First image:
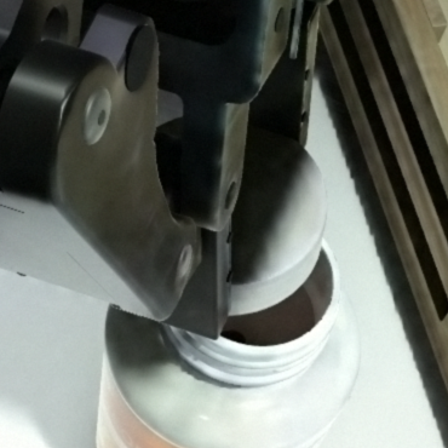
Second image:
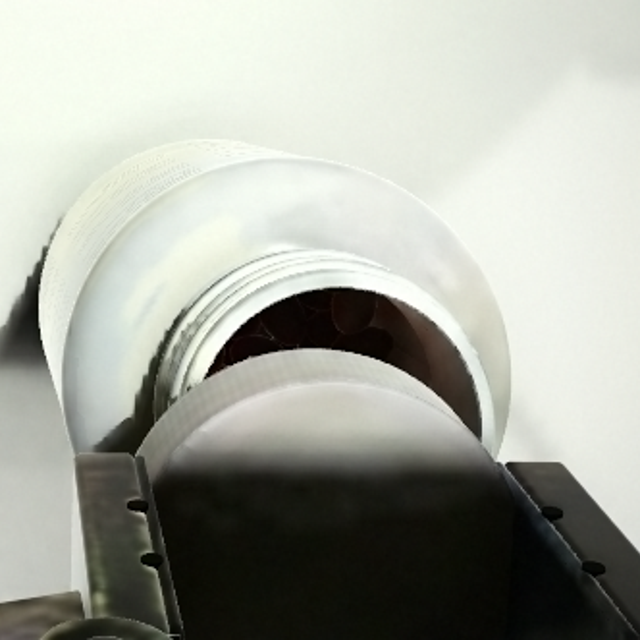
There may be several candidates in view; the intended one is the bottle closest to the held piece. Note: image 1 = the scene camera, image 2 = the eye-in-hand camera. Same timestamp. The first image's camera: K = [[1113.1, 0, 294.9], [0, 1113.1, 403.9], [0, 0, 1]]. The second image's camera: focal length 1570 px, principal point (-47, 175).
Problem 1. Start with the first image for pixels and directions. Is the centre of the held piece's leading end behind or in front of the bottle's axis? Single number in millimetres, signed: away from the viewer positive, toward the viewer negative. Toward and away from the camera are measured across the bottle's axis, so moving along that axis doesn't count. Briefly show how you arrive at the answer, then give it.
The first image: leading end at (219, 227), bottle at (256, 274)
The second image: leading end at (304, 531), bottle at (337, 430)
Let g be the gap along the axis, d the offset away from the first image's camera, and s the offset to the right in the first image
s ≈ -9.3 mm
In the first image it looks 6.3 mm out along the axis: 0.52 g + 0.85 d + 0.03 s = 6.3
In the second image it looks 4.7 mm out along the axis: 0.32 g - 0.61 d - 0.72 s = 4.7
Solving: g = 3.9 mm, d = 5.3 mm
Final answer: +5.3
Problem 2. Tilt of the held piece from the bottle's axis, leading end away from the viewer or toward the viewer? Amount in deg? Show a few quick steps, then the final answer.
If it were straight, the held piece would be seen about 33° from end-on
It's seen about 35° from end-on
Its back end leans 35 - 33 = 2° away from the viewer, so its leading end points toward the viewer
Final answer: 2 deg toward
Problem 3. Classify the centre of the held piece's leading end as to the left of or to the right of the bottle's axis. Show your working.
Leading end at (219, 227), bottle at (256, 274)
Gap along the axis ≈ 3.9 mm
Pushed straight on, it lands at (216, 238)
Its miss has a component of 47.7 px to the left
Scale that way ≈ 5.11 px/mm
Offset = 47.7 / 5.11 = 9.3 mm
Final answer: Left
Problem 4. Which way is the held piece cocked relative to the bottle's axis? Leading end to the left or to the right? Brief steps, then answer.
Leading end at (219, 227)
10 mm back along its center line: (222, 196)
If it were straight, that would be at (226, 199)
The difference has a component of 5.1 px to the left
At about 5.41 px/mm, that's 5.1 / 5.41 = 0.9 mm
Its back end leans asin(0.9 / 10) = 5° that way, so its leading end points to the right
Final answer: Right
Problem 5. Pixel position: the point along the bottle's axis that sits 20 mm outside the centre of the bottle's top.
(274, 219)
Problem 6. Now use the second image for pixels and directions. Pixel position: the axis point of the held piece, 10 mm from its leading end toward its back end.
(325, 569)
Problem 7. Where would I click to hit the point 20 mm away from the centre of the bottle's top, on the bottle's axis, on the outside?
(388, 478)
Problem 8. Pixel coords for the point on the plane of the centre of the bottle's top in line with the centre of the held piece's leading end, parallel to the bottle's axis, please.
(296, 520)
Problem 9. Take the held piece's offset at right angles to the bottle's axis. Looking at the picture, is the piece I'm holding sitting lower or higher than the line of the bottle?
lower
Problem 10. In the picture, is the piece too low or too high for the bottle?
It's too low in the picture.
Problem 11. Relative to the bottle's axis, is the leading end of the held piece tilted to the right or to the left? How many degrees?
1 deg right
